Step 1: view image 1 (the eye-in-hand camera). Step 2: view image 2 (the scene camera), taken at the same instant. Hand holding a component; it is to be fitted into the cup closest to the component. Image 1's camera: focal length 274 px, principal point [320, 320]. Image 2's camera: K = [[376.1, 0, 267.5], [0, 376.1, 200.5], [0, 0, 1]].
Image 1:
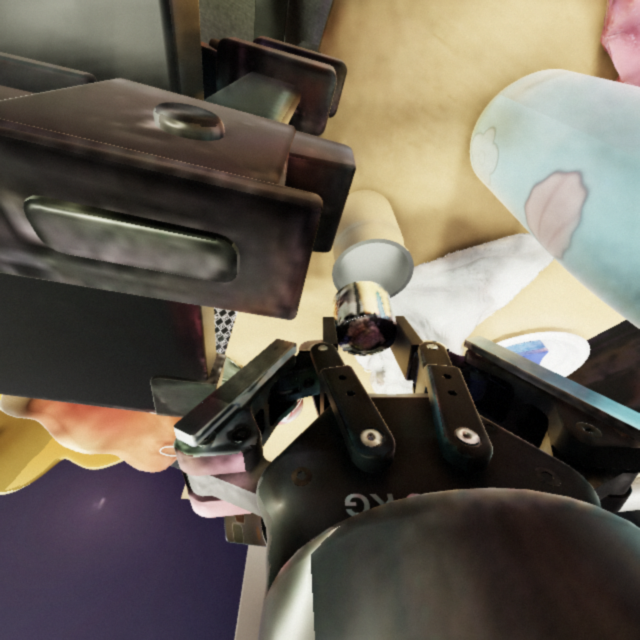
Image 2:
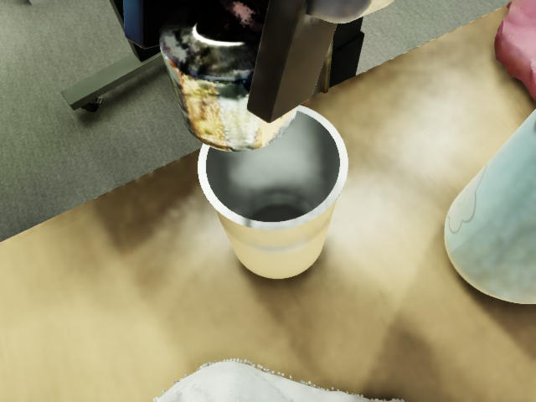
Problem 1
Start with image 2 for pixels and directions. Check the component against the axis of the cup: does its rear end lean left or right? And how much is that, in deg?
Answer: 2.8° right
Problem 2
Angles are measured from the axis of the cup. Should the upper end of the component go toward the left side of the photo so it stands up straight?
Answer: Yes
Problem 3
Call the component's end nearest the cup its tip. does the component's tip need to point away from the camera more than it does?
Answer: yes
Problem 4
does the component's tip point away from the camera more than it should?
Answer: no
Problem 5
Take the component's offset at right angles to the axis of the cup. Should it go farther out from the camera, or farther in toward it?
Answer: Farther in toward the camera, 5.5 mm.
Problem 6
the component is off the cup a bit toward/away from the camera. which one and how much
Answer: away, 5.5 mm
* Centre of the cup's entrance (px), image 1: [372, 274]
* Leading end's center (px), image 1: [360, 303]
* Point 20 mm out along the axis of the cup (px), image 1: [375, 292]
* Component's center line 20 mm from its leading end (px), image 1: [363, 325]
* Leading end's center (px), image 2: [239, 105]
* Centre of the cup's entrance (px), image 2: [272, 160]
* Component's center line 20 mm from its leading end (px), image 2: [233, 55]
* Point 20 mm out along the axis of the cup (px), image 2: [269, 129]
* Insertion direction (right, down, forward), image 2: [0.05, 0.43, 0.90]
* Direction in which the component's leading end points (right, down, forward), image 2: [0.01, 0.47, 0.88]
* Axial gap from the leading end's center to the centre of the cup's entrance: 27.7 mm
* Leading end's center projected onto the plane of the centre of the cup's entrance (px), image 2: [248, 152]
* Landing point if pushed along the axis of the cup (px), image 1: [357, 276]
